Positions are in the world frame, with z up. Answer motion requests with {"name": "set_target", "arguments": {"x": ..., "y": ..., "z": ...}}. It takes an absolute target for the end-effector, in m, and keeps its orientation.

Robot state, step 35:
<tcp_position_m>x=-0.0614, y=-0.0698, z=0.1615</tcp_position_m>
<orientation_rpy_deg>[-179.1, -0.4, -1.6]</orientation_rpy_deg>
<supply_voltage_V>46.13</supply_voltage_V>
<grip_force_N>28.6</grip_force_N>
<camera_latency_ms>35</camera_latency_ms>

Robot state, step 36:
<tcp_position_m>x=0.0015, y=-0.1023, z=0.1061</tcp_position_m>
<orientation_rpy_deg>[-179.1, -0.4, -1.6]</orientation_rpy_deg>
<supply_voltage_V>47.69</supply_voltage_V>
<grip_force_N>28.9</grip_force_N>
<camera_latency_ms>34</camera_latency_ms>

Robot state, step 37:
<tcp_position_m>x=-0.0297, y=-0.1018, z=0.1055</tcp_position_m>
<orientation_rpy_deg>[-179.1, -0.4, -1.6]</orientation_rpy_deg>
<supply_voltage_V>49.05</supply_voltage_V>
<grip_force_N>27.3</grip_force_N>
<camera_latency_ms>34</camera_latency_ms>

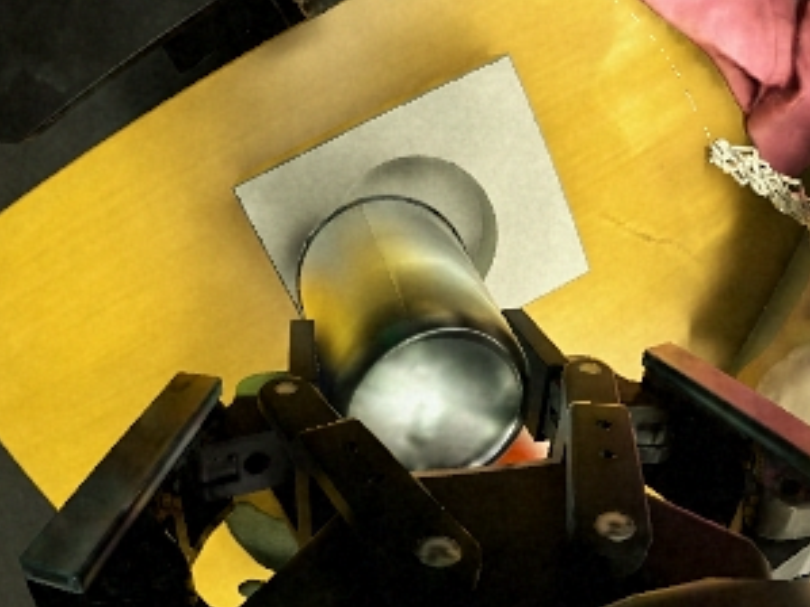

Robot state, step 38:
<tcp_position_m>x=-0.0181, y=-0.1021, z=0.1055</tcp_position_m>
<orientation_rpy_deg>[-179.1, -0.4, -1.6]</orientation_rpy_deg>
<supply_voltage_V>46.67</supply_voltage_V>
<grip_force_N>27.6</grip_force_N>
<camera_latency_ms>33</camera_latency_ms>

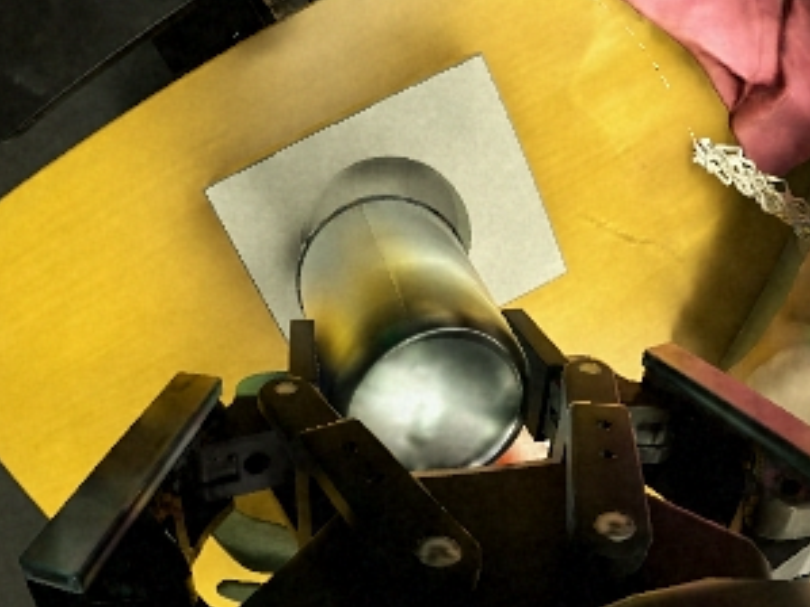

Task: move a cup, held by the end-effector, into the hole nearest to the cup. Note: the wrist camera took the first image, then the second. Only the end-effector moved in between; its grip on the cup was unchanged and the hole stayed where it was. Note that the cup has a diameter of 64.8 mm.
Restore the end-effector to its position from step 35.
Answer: {"name": "set_target", "arguments": {"x": -0.0614, "y": -0.0698, "z": 0.1615}}
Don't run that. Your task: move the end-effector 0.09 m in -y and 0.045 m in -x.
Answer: {"name": "set_target", "arguments": {"x": -0.0631, "y": -0.1921, "z": 0.1055}}
